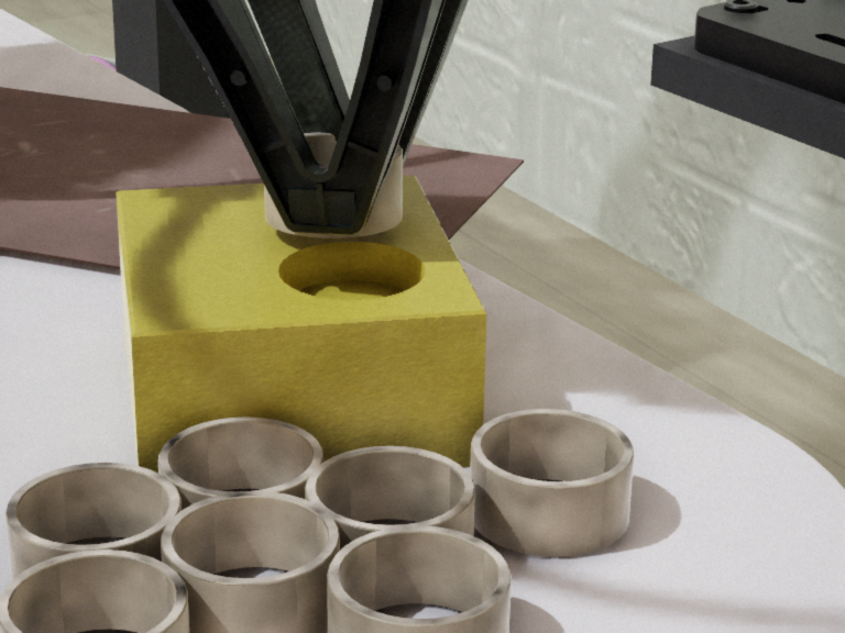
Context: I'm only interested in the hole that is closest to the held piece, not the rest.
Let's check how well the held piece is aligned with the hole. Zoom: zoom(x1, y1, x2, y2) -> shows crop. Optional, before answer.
zoom(160, 40, 460, 340)
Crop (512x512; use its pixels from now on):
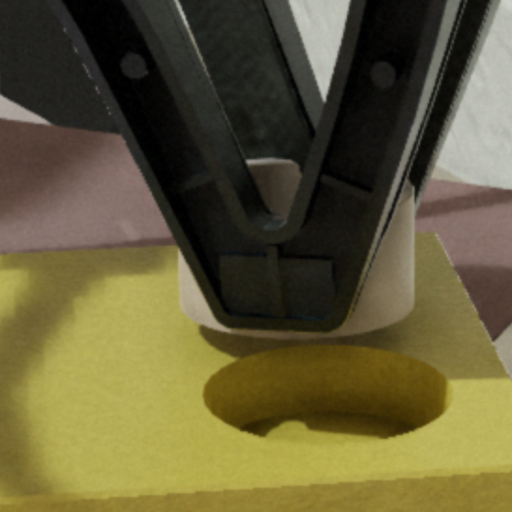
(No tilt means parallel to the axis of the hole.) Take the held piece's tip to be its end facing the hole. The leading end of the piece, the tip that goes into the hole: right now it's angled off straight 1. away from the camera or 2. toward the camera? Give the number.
2
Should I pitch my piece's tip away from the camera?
Yes.
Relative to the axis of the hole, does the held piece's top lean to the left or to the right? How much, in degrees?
0 degrees
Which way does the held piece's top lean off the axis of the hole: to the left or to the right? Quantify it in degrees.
0 degrees
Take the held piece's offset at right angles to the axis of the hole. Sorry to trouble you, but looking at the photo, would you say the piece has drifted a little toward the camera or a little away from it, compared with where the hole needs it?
away
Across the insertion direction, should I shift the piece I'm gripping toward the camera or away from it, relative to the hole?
I should shift it toward the camera.
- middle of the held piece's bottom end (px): (297, 303)
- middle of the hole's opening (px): (328, 392)
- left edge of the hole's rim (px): (202, 393)
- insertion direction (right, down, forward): [-0.01, 0.91, 0.42]
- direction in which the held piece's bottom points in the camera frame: [-0.01, 0.94, 0.35]
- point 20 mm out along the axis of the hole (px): (327, 212)
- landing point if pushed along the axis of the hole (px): (297, 327)
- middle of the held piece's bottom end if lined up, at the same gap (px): (327, 366)
